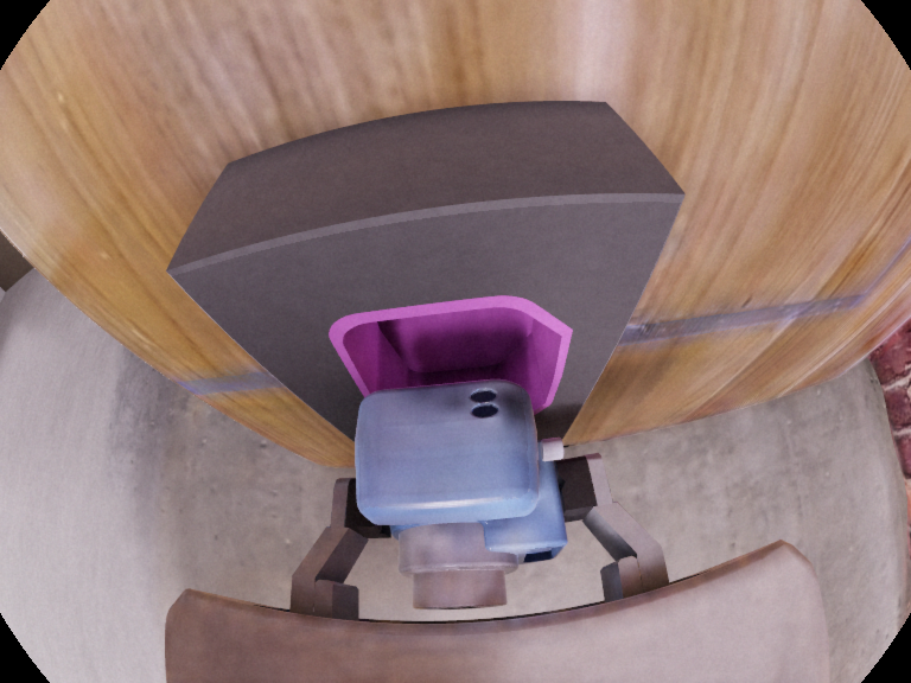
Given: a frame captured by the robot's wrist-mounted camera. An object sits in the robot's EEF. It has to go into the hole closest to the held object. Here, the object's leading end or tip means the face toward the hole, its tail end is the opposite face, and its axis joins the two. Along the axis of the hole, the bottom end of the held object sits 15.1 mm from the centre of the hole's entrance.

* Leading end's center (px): (466,452)
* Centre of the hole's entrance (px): (462,393)
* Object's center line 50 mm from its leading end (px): (475,605)
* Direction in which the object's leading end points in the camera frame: [-0.04, -0.72, 0.69]
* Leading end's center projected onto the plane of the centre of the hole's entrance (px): (462,410)
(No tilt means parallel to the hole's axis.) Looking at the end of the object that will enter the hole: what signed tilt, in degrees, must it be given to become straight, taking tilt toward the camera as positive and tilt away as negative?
12°
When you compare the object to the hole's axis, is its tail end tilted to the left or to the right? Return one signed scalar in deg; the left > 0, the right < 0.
1
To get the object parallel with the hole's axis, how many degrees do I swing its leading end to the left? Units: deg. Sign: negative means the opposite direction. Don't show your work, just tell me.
1
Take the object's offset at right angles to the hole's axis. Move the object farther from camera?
No
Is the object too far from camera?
Yes
